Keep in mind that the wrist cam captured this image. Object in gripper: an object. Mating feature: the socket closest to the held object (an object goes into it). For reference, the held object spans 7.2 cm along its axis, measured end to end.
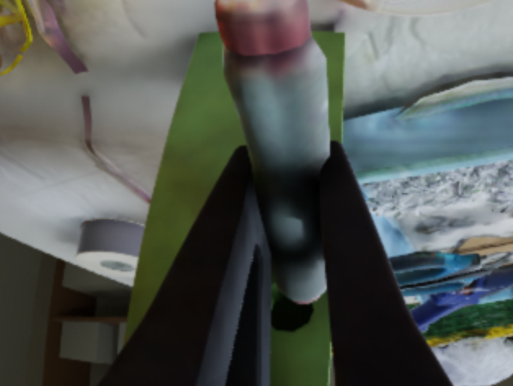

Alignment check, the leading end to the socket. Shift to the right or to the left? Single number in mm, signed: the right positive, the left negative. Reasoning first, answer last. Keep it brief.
Leading end at (305, 292), socket at (287, 305)
Gap along the axis ≈ 0.9 mm
Pushed straight in, it lands at (305, 293)
Its miss has a component of 17.6 px to the right
Scale that way ≈ 4.3 px/mm
Offset = 17.6 / 4.3 = 4.1 mm
Answer: -4.1

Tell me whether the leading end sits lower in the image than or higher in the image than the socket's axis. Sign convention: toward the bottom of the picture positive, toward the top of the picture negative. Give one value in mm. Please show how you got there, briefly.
Leading end at (305, 292), socket at (287, 305)
Gap along the axis ≈ 0.9 mm
Pushed straight in, it lands at (305, 293)
Its miss has a component of 11.5 px toward the top of the picture
Scale that way ≈ 4.2 px/mm
Offset = 11.5 / 4.2 = 2.7 mm
Answer: -2.7

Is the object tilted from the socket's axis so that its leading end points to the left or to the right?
right

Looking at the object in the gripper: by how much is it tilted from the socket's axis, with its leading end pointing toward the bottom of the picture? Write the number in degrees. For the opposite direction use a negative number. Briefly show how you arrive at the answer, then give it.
Leading end at (305, 292)
50 mm back along its center line: (280, 126)
If it were straight, that would be at (289, 201)
The difference has a component of 81.0 px toward the top of the picture
At about 6.81 px/mm, that's 81.0 / 6.81 = 11.9 mm
Its rear end leans asin(11.9 / 50) = 14° that way, so its leading end points toward the bottom of the picture
Answer: +14

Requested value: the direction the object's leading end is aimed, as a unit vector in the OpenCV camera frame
[0.07, 0.61, 0.79]

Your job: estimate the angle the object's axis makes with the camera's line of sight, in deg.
26 deg

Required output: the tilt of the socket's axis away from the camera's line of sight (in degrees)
12 deg
